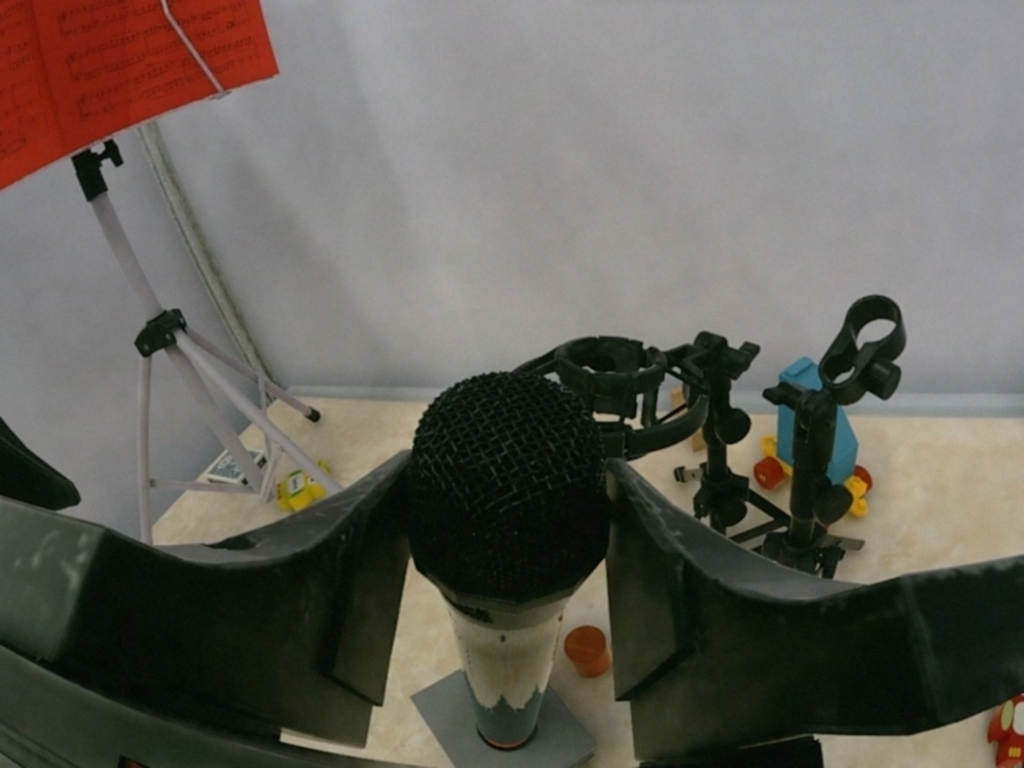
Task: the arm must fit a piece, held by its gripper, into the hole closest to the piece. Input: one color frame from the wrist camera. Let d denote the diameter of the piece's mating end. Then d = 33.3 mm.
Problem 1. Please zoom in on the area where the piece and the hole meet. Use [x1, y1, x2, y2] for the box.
[420, 608, 580, 768]
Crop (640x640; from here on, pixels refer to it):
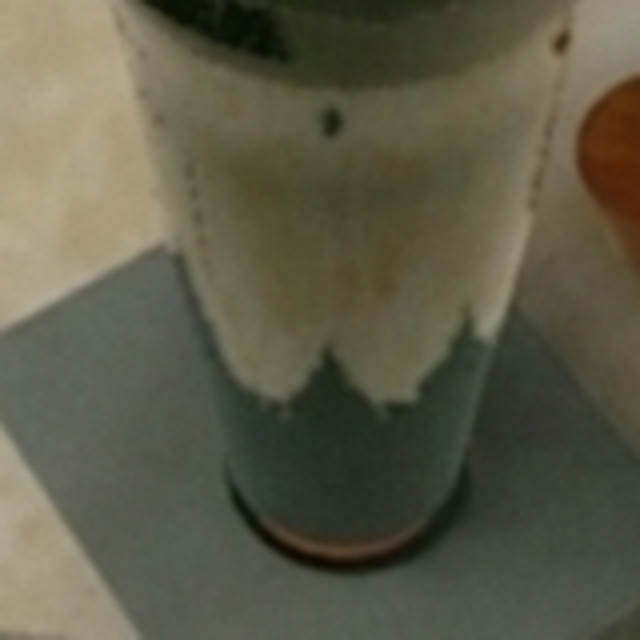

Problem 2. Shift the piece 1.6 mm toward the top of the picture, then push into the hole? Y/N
No. Tilt the piece's back end 3° toward the bottom of the picture, pivoting on its leading end. Then make that move, and slide it straight in.

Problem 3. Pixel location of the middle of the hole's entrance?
[349, 457]

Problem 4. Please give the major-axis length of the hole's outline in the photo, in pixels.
252

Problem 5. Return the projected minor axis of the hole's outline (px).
231

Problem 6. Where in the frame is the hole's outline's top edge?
[350, 342]

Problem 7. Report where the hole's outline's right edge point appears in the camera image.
[476, 456]

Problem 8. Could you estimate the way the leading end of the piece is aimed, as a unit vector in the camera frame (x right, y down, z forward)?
[-0.01, 0.77, 0.64]

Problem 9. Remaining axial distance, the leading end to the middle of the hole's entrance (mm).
Unclear from nearly end-on: about 0 to 21 mm. A side view would help.
